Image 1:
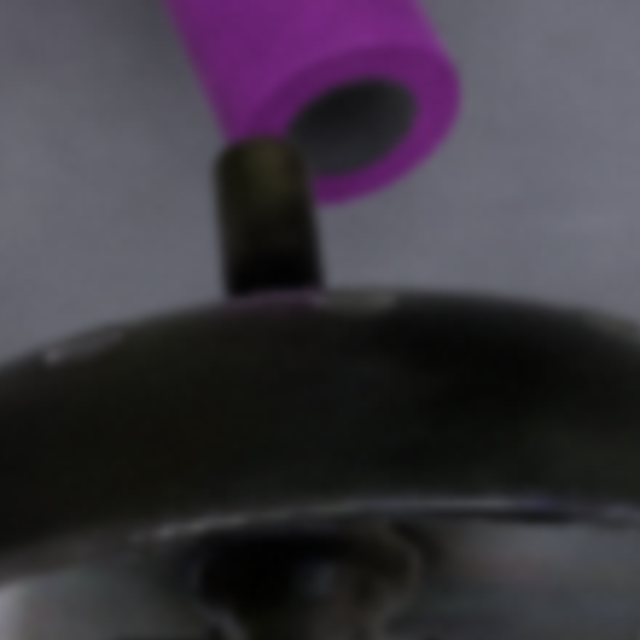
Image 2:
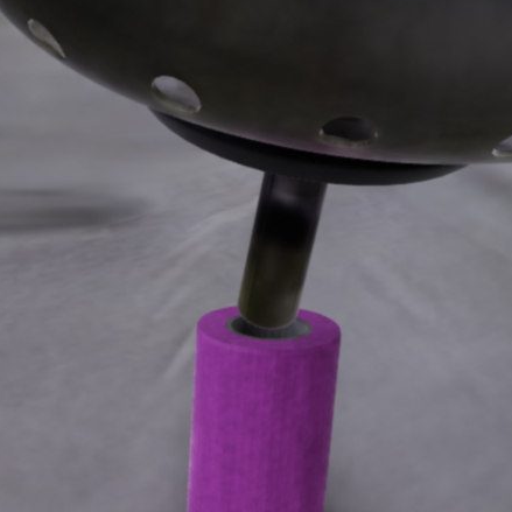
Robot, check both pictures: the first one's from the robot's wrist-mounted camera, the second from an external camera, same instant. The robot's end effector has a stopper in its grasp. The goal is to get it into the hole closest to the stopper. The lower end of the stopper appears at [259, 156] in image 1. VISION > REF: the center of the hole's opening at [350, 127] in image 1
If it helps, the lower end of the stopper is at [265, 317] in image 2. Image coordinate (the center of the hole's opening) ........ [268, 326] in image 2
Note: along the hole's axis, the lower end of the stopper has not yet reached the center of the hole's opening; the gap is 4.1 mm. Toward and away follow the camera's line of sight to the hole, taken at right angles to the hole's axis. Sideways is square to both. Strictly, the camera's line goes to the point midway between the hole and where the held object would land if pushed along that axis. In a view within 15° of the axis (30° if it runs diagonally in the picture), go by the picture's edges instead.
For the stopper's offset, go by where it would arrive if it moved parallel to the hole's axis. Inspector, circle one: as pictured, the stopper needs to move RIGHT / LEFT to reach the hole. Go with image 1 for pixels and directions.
Right
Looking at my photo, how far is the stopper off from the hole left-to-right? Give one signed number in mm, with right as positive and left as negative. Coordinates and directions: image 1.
-6.6 mm
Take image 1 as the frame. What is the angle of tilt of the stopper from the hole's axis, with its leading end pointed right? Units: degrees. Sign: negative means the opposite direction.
+13.7
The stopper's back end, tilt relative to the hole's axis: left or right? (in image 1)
left
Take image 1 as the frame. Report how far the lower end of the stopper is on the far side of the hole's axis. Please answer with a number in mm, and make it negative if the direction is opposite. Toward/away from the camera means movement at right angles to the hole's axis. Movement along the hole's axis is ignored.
-6.7
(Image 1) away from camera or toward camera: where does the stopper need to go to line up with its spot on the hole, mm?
away from camera, 6.7 mm
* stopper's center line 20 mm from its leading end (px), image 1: [287, 401]
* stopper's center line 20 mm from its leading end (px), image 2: [301, 152]
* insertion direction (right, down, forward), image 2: [0.00, 0.90, 0.43]
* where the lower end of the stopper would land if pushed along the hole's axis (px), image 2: [262, 352]
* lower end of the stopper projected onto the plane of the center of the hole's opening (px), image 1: [239, 113]
